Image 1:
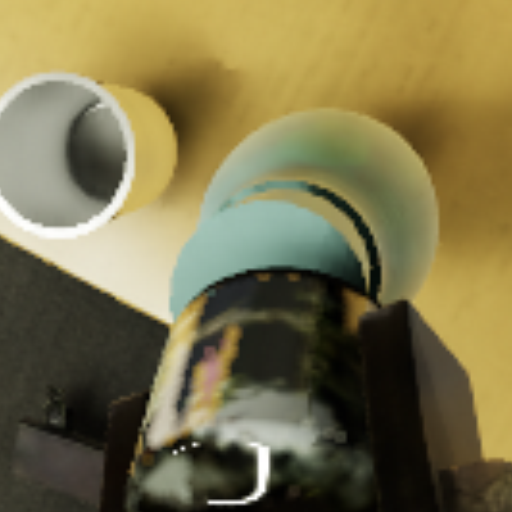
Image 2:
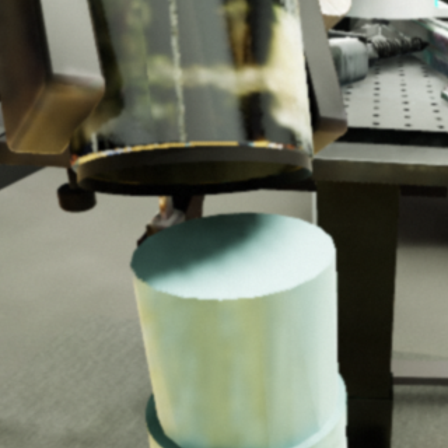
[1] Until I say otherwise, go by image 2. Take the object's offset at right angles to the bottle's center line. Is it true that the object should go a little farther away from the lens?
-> No

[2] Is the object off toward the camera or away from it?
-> away

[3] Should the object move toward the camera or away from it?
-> toward

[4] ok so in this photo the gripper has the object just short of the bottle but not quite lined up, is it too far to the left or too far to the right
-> too far to the left

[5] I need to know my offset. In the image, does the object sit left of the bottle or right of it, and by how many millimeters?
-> Left of it, 4.5 mm

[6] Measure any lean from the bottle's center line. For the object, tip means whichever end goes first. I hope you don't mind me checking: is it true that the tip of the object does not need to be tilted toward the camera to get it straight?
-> Yes

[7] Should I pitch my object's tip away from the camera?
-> Yes.

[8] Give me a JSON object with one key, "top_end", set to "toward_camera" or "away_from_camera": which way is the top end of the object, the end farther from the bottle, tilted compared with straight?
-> {"top_end": "away_from_camera"}

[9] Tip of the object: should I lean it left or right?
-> Left.
